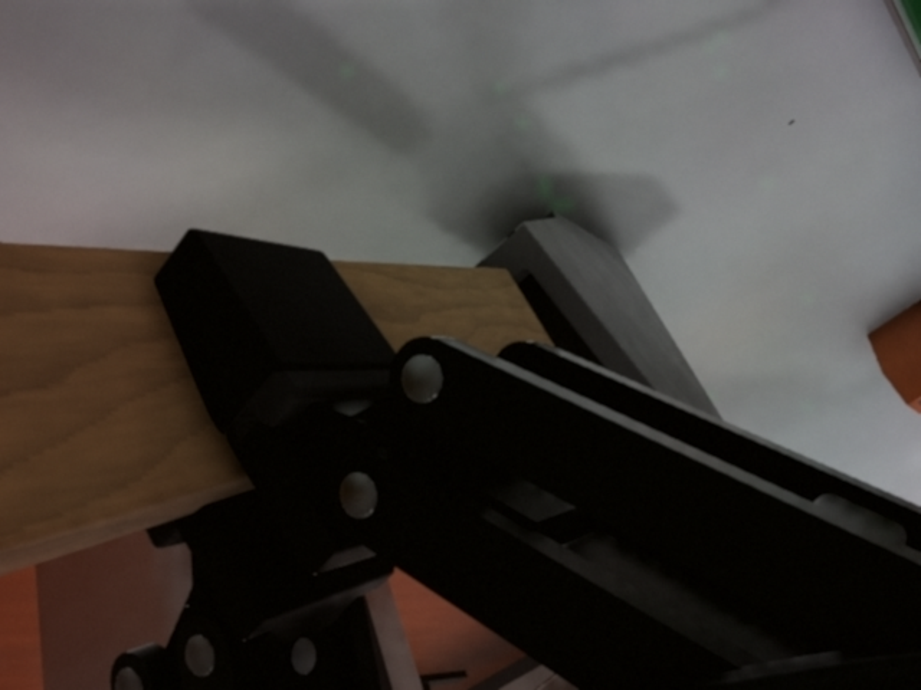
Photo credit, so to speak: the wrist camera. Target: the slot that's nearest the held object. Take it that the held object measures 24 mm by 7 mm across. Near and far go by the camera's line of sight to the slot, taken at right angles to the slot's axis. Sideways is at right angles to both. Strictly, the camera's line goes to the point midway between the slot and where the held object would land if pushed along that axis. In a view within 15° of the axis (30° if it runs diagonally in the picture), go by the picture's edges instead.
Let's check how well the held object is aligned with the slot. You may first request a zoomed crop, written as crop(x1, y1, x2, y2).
crop(310, 140, 640, 470)
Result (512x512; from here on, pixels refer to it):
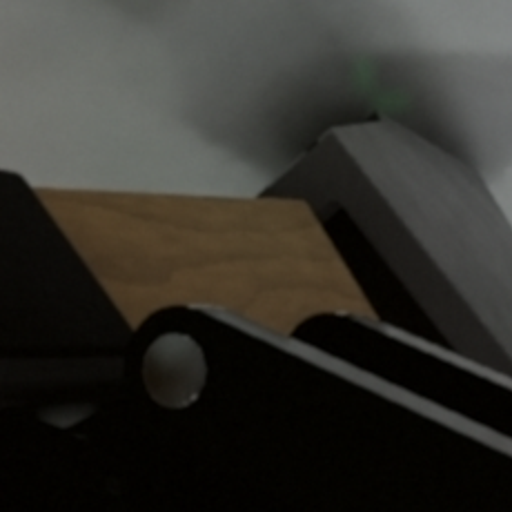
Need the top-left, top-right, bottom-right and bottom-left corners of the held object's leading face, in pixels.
(260, 231), (304, 197), (412, 370), (364, 402)
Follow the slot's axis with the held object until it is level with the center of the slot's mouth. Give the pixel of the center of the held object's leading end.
(367, 283)
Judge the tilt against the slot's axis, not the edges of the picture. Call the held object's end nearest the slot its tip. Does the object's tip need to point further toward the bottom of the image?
No
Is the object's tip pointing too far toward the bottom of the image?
Yes
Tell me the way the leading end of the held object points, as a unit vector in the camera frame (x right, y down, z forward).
[0.46, -0.06, 0.89]
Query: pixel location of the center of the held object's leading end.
(334, 299)
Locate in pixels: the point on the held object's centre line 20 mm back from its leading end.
(259, 308)
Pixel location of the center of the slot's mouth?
(372, 299)
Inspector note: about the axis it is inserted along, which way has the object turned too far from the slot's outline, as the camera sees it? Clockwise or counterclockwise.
clockwise
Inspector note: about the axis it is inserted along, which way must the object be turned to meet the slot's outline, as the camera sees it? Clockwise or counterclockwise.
counterclockwise
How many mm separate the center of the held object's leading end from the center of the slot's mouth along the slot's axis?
12.1 mm
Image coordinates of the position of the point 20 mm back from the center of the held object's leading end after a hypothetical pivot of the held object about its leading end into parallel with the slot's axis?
(267, 331)
